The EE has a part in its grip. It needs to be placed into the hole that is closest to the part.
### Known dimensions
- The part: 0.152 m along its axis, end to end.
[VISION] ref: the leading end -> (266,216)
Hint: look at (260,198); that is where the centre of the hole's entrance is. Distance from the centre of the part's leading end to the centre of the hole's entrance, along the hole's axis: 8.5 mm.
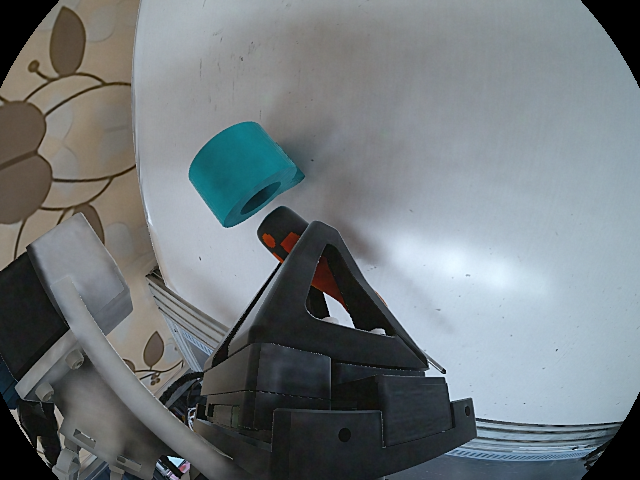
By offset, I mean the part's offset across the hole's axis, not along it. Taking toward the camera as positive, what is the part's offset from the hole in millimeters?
-5.1 mm
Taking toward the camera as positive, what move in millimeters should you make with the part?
5.1 mm
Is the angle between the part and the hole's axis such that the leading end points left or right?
Left
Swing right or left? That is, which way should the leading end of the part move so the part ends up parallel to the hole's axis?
Right
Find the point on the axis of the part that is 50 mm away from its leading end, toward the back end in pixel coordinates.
(338,281)
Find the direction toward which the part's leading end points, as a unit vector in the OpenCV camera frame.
[-0.74, -0.67, -0.06]
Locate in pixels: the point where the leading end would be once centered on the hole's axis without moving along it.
(271,211)
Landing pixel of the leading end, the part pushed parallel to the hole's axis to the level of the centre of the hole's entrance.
(256,204)
